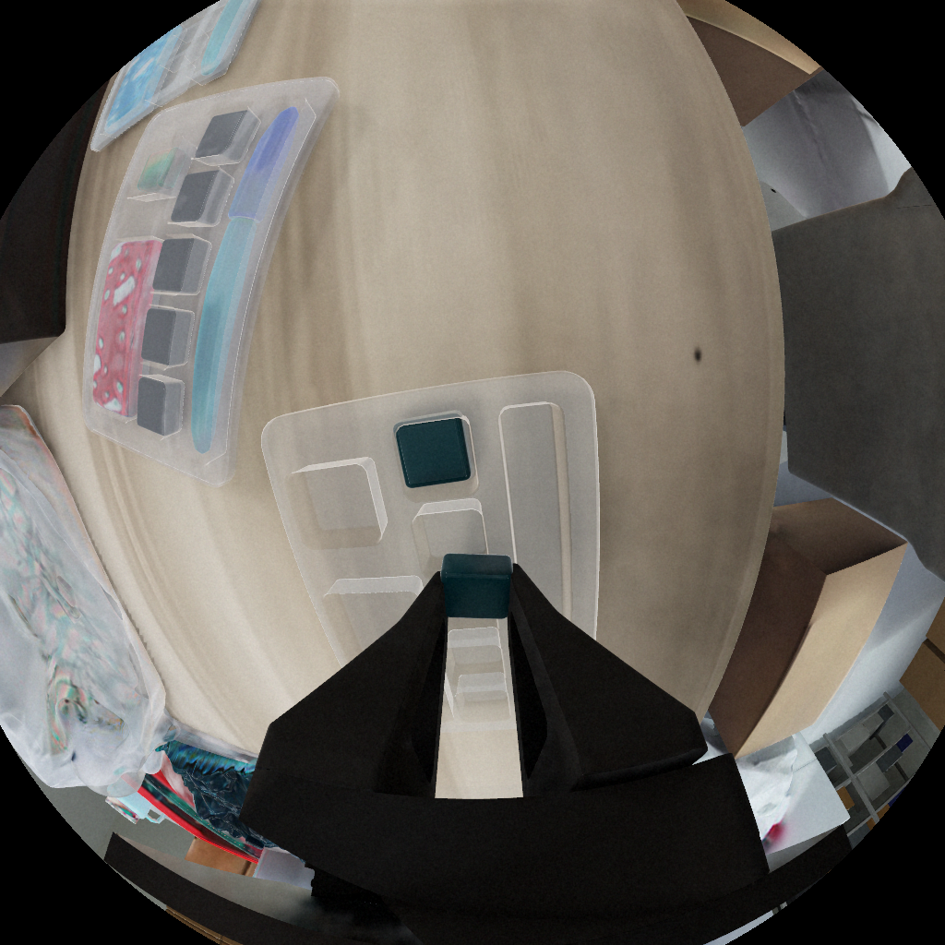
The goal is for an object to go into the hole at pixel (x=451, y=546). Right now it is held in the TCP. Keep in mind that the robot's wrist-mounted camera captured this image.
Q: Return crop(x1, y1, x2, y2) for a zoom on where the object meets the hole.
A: crop(370, 430, 600, 660)
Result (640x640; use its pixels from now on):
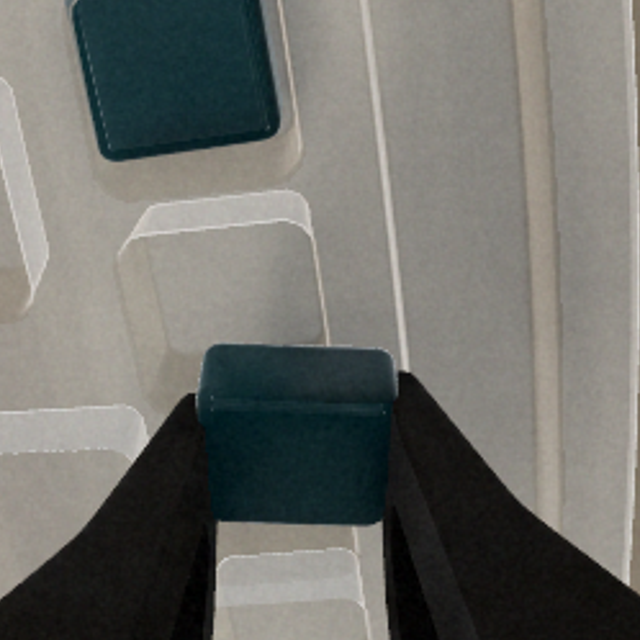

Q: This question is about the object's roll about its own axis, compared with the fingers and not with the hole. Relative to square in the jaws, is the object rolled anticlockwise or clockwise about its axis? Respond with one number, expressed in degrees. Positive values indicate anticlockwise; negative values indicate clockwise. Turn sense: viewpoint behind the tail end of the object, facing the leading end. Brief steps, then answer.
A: Across its leading end, its midline runs from [207, 403] to [388, 408]
Square in the fingers, that would run from [207, 404] to [388, 406]
So it's rolled about 1° clockwise
Answer: -1

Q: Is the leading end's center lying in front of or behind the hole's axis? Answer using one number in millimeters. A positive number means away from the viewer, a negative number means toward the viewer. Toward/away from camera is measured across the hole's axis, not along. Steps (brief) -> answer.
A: Leading end at [297, 406], hole at [226, 324]
Gap along the axis ≈ 3.5 mm
Pushed straight in, it lands at [298, 389]
Its miss has a component of 57.9 px away from the viewer
Scale that way ≈ 7.54 px/mm
Offset = 57.9 / 7.54 = 7.7 mm
Answer: 7.7

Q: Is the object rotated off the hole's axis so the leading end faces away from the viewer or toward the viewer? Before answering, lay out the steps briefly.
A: Leading end at [297, 406]
10 mm back along its center line: [295, 471]
If it were straight, that would be at [295, 458]
The difference has a component of 13.4 px away from the viewer
At about 7.6 px/mm, that's 13.4 / 7.6 = 1.8 mm
Its tail end leans asin(1.8 / 10) = 10° that way, so its leading end points toward the viewer
Answer: Toward

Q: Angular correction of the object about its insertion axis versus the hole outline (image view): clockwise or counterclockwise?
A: counterclockwise

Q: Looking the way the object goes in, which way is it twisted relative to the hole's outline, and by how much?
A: Clockwise, 9°

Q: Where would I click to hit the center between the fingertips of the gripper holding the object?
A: [297, 422]

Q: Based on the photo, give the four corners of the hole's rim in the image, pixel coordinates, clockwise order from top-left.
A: [108, 239], [312, 218], [337, 400], [148, 417]

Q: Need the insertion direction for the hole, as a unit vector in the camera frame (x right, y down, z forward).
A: [0.03, -0.30, 0.95]
